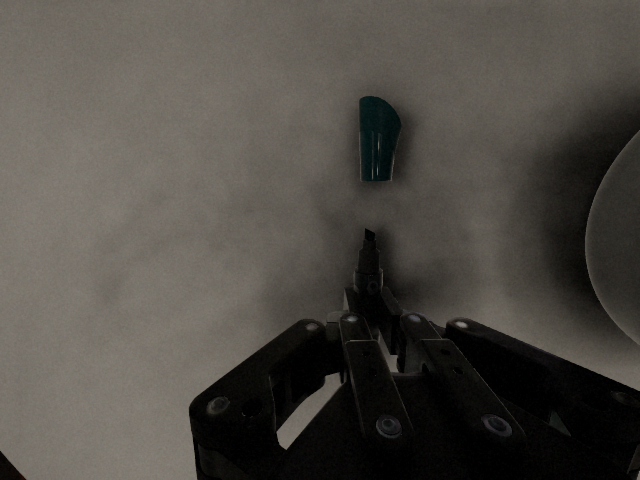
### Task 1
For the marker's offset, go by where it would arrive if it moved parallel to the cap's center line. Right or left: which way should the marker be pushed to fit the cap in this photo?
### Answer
It should be pushed to the right.
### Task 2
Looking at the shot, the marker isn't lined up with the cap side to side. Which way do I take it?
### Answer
Right
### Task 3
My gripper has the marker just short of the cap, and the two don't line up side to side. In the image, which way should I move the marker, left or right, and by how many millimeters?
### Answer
Right, 3.3 mm
